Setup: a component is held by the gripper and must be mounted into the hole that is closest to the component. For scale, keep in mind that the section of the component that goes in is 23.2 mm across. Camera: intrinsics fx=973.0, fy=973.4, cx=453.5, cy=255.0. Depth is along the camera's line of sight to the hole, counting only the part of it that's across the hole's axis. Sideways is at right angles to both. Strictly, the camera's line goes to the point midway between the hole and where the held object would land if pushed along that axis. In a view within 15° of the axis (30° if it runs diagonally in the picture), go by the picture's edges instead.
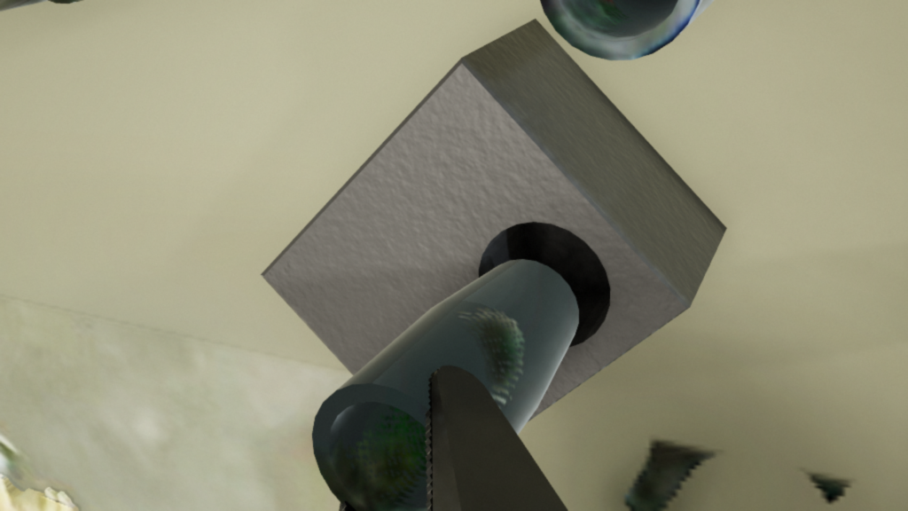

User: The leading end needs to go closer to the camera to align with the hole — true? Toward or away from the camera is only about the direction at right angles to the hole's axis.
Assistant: Yes

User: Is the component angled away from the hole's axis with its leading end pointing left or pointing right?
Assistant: Right

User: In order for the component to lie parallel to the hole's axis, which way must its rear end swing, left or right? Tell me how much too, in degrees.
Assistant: 2° right
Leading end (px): [528, 308]
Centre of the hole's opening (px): [542, 287]
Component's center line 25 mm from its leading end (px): [470, 371]
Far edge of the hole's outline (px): [506, 331]
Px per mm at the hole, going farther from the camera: 4.8
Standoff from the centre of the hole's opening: 3 mm
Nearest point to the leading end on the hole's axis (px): [536, 294]
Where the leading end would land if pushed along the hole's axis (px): [534, 301]
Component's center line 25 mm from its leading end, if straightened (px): [475, 375]
